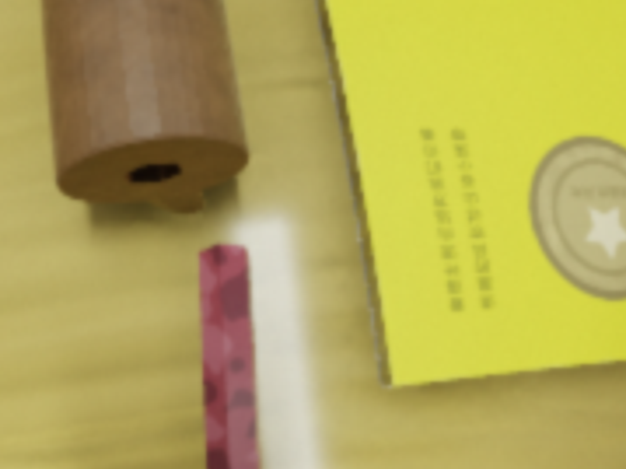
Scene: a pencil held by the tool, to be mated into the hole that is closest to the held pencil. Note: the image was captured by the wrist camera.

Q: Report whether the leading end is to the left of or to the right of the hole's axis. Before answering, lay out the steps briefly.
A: Leading end at [224, 254], hole at [153, 173]
Gap along the axis ≈ 18.3 mm
Pushed straight in, it lands at [206, 128]
Its miss has a component of 58.0 px to the right
Scale that way ≈ 6.83 px/mm
Offset = 58.0 / 6.83 = 8.5 mm
Answer: Right
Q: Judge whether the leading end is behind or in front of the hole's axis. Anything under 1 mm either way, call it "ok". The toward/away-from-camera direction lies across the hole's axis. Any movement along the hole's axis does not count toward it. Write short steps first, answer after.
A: Leading end at [224, 254], hole at [153, 173]
Gap along the axis ≈ 18.3 mm
Pushed straight in, it lands at [206, 128]
Its miss has a component of 37.3 px toward the viewer
Scale that way ≈ 2.26 px/mm
Offset = 37.3 / 2.26 = 16.5 mm
Answer: In front
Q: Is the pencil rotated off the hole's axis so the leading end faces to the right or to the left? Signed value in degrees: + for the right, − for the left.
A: 6
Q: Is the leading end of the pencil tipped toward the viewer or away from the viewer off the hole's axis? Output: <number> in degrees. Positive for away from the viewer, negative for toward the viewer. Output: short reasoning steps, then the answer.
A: If it were straight, the pencil would be seen about 79° from end-on
It's seen about 65° from end-on
Its tail end leans 79 - 65 = 14° toward the viewer, so its leading end points away from the viewer
Answer: 14
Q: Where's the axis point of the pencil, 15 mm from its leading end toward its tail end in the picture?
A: [229, 362]
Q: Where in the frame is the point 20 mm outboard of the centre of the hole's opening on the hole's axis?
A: [170, 294]
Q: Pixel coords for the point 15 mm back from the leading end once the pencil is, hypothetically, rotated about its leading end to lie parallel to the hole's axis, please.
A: [241, 365]
